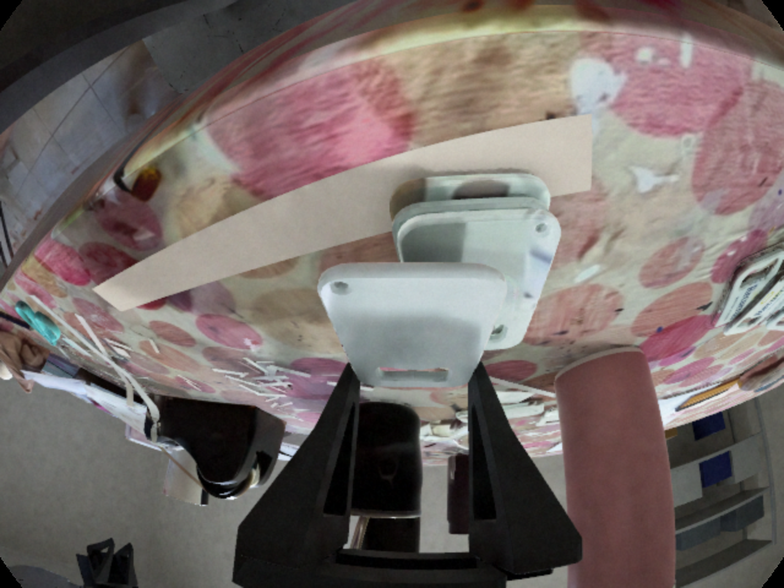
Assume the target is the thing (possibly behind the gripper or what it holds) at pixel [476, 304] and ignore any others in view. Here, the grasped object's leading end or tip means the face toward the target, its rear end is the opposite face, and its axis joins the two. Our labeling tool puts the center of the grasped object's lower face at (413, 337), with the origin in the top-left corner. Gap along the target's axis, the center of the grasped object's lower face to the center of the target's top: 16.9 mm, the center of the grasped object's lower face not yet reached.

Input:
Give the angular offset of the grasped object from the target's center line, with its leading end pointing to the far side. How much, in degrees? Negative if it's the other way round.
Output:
0
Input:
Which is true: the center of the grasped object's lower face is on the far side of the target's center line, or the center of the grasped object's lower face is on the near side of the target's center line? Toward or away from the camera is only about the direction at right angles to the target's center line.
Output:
near side
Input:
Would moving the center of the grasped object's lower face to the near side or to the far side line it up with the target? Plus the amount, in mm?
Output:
9 mm to the far side
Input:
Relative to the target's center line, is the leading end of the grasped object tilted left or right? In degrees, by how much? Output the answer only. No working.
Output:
1° right
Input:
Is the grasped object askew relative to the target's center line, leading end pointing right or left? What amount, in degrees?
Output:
1° right
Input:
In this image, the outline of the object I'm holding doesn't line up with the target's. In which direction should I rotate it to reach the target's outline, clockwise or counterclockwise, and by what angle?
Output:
Counterclockwise, 5°.
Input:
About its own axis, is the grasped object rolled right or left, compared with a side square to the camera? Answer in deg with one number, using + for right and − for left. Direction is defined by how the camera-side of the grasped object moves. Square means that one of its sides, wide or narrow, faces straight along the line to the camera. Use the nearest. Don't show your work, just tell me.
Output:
-1
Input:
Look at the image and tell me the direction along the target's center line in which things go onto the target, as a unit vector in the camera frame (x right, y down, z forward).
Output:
[0.04, -0.82, 0.58]
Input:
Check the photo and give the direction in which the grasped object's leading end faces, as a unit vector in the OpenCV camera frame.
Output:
[0.05, -0.82, 0.57]
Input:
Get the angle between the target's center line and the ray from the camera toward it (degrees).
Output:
57
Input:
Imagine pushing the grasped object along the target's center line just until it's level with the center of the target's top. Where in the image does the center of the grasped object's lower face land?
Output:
(413, 293)
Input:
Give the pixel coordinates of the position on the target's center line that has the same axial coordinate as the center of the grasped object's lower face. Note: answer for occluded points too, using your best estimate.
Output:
(481, 346)
